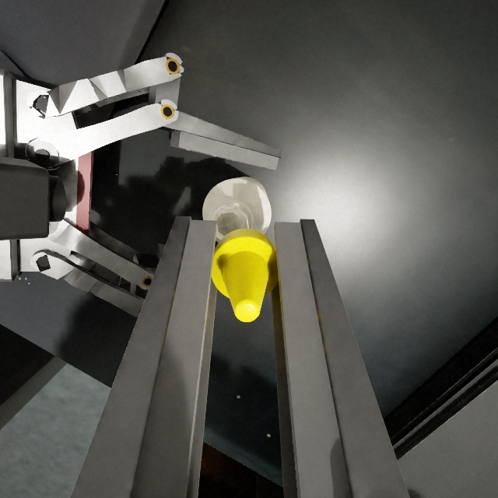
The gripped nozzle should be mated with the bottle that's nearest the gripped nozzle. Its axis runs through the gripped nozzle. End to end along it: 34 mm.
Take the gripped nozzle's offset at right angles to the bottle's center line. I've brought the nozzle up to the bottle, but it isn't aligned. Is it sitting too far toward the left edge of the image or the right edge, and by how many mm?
The right edge, 7.2 mm

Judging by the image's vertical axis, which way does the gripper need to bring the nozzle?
Up

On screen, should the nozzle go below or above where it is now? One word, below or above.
above

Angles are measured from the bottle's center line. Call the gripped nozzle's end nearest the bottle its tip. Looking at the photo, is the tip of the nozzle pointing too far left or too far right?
It's pointing too far left.
